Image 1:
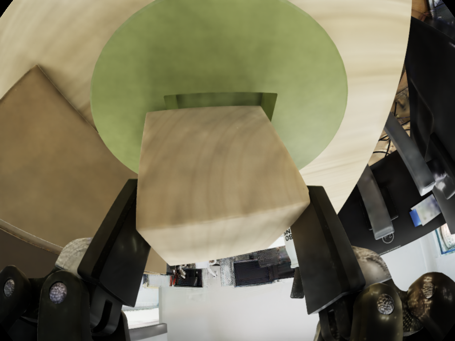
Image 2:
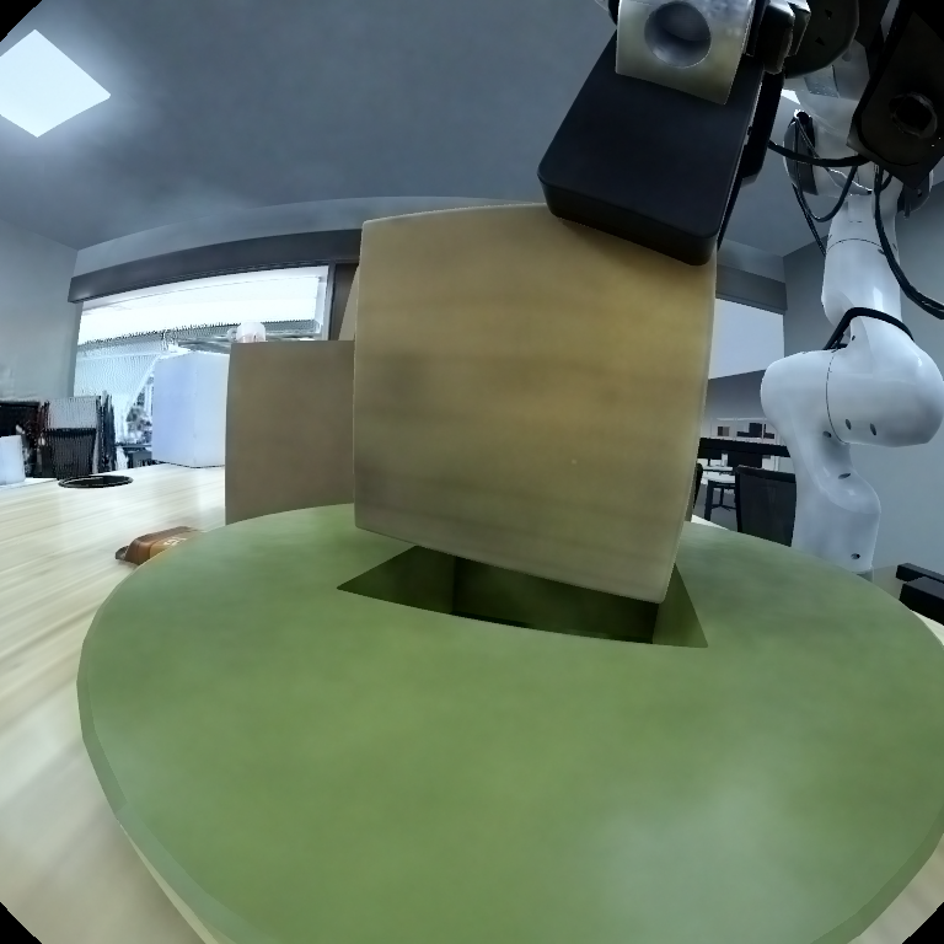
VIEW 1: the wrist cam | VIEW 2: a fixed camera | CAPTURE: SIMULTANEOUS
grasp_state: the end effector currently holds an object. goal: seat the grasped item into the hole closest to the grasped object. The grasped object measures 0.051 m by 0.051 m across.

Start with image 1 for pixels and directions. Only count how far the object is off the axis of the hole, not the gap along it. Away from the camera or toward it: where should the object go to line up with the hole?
Toward it

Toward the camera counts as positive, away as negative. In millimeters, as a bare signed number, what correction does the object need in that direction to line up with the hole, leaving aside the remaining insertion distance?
2.9

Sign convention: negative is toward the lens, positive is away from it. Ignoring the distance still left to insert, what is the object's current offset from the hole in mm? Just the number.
2.9

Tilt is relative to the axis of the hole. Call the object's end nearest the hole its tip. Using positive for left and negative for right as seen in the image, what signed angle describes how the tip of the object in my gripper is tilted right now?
9°

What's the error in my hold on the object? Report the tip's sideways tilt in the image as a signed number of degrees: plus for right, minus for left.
-9°

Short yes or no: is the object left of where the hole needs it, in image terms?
Yes

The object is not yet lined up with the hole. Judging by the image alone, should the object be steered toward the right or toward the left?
Toward the right

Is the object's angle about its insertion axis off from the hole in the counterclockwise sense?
No.

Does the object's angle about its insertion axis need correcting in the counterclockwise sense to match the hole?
Yes.

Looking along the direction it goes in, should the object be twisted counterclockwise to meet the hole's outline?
Yes.

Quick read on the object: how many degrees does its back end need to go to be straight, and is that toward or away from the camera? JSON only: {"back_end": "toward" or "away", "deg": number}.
{"back_end": "away", "deg": 4}

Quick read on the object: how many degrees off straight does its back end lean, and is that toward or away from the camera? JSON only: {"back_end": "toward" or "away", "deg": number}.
{"back_end": "toward", "deg": 4}

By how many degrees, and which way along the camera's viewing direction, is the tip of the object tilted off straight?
4° away from the camera
